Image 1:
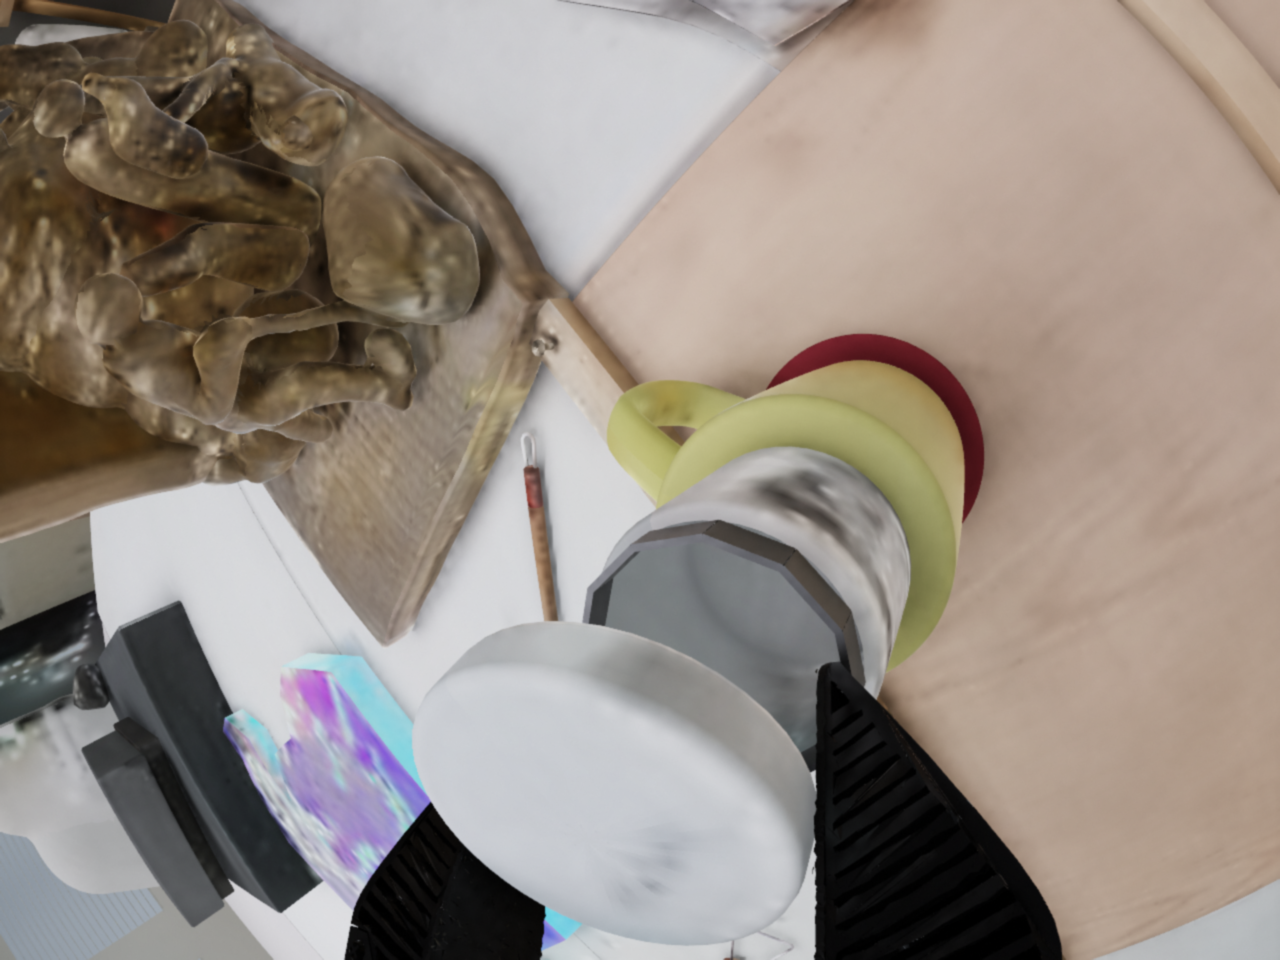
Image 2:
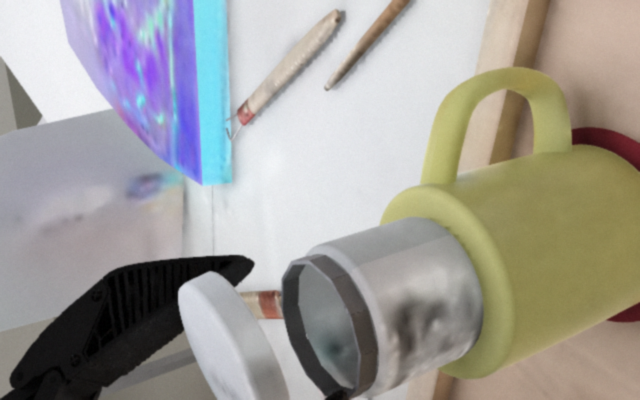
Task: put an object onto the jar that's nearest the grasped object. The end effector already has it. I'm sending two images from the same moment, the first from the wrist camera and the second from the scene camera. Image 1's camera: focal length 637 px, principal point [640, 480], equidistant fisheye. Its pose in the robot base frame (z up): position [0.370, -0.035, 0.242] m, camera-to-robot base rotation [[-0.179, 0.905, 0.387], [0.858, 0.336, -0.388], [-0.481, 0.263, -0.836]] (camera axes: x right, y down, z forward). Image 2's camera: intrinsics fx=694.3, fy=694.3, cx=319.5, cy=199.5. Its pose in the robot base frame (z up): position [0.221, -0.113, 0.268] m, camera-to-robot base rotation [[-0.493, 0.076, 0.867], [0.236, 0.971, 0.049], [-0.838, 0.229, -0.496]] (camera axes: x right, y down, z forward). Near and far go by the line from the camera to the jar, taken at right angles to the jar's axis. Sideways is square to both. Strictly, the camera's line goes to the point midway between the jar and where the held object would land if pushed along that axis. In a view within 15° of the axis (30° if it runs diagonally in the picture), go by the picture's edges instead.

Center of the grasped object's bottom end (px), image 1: [616, 786]
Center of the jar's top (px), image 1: [706, 676]
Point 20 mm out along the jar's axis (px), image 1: [652, 743]
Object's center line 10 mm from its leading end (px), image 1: [588, 835]
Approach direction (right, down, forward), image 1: [0.48, -0.26, 0.84]
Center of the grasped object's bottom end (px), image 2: [244, 349]
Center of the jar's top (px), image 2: [317, 330]
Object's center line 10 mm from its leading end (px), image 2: [219, 363]
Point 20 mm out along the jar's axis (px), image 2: [268, 348]
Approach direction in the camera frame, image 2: [0.84, -0.23, 0.50]
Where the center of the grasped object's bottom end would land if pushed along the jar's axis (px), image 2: [309, 325]
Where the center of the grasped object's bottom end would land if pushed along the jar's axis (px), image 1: [692, 694]

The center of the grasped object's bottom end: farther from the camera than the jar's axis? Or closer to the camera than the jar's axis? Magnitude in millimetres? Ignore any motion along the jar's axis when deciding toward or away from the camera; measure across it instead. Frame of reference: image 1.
Farther, 5.4 mm

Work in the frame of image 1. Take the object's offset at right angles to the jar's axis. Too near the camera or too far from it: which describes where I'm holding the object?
Too far from it.

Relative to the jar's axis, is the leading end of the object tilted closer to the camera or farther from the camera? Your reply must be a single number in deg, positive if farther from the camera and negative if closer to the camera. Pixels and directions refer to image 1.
0

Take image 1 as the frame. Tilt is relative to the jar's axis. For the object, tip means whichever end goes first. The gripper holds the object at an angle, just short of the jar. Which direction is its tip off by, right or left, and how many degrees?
Left, 9 degrees

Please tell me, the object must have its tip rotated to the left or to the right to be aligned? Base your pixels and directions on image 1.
To the right.
